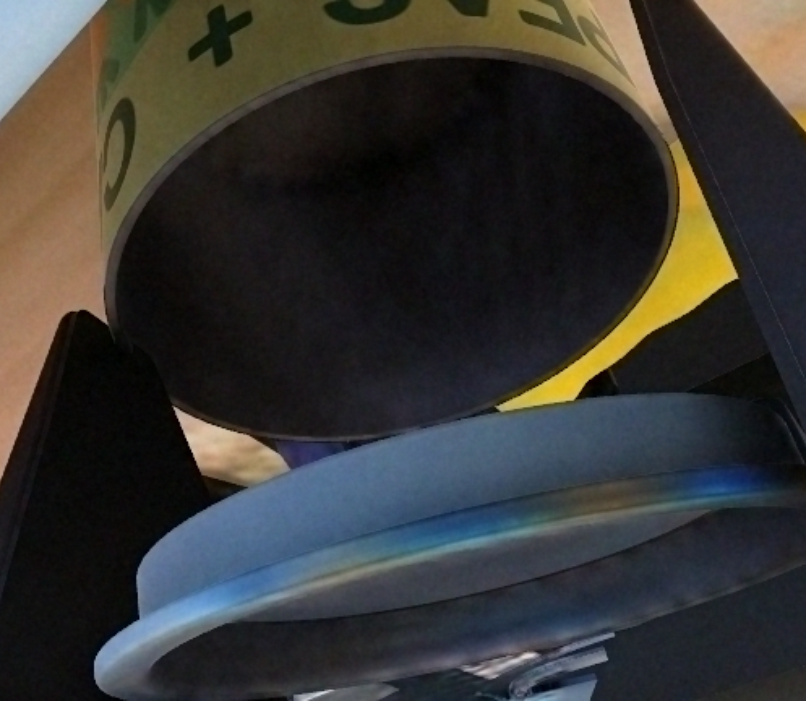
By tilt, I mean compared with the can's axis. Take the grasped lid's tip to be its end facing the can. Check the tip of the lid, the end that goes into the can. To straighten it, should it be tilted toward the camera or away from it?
Away from it

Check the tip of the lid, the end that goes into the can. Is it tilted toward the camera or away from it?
Toward the camera

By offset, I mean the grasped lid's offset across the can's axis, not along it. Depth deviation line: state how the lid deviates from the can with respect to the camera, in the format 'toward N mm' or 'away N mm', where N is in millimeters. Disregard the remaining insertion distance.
toward 3.5 mm
